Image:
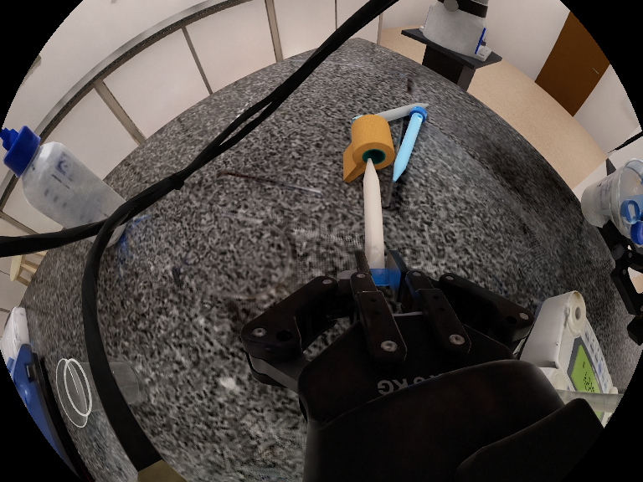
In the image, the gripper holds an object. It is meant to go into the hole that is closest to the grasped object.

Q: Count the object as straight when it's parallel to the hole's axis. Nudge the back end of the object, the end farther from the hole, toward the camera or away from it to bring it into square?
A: Toward the camera
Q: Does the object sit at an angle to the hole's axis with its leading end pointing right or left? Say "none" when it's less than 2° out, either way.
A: none
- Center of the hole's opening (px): [373, 157]
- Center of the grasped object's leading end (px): [369, 159]
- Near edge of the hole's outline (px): [373, 149]
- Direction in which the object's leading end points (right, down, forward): [0.02, -0.97, 0.25]
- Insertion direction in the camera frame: [0.04, -0.93, 0.36]
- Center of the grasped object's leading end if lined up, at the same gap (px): [374, 158]
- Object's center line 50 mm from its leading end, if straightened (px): [373, 209]
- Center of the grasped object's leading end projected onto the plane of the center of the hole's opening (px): [369, 157]
